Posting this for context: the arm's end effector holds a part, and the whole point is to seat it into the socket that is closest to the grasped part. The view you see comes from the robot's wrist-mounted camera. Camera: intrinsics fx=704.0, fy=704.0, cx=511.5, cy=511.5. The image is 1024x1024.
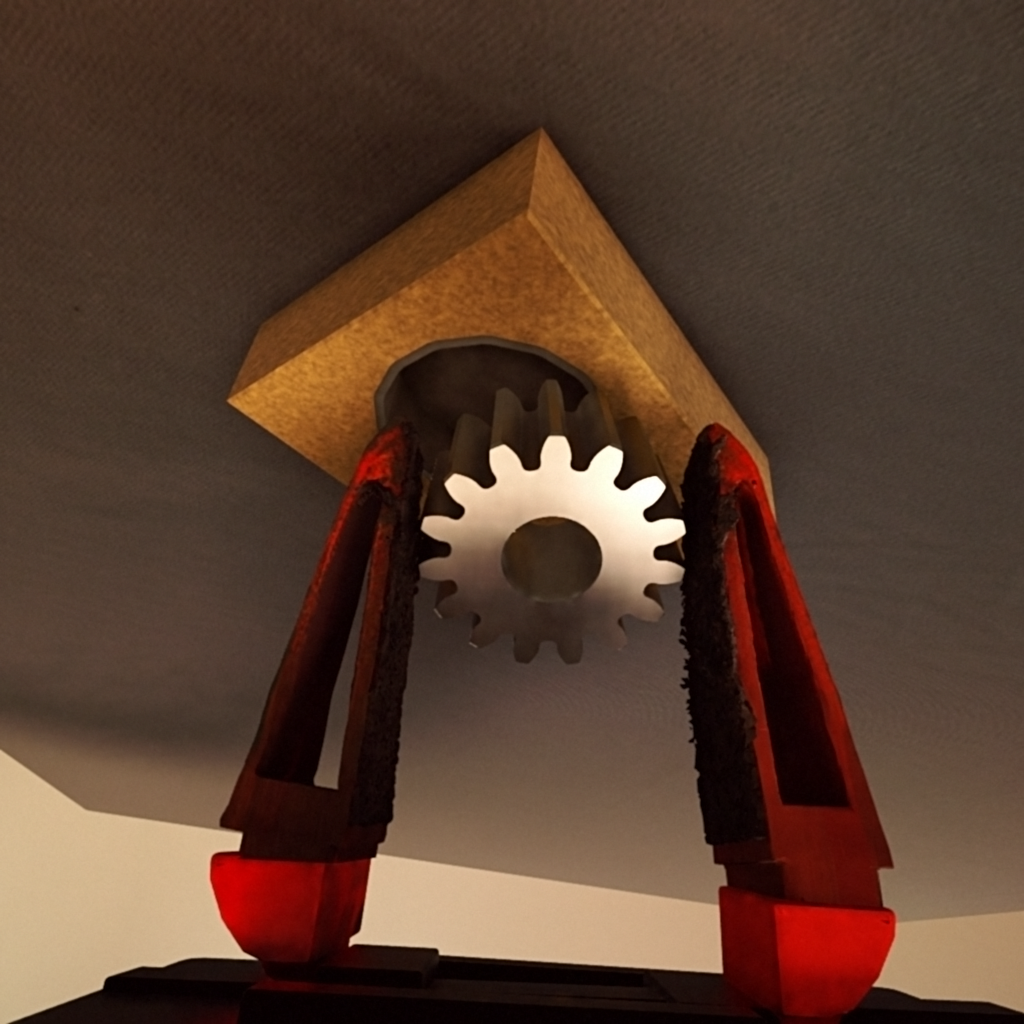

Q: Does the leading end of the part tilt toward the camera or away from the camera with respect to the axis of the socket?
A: away

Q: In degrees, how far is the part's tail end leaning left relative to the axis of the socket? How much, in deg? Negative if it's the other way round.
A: -3

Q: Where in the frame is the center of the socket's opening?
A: (492, 428)

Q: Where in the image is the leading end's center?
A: (547, 489)

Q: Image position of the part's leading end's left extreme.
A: (433, 477)

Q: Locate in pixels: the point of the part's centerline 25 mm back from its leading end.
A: (551, 560)

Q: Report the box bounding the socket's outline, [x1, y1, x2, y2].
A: [384, 345, 602, 494]

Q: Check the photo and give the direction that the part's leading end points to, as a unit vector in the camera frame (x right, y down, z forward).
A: [0.02, -0.47, 0.88]

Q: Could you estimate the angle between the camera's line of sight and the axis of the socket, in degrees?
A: 49°

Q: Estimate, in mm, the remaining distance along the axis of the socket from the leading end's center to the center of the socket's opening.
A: 13.2 mm

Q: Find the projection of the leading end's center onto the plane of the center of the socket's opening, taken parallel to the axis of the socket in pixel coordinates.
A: (552, 435)
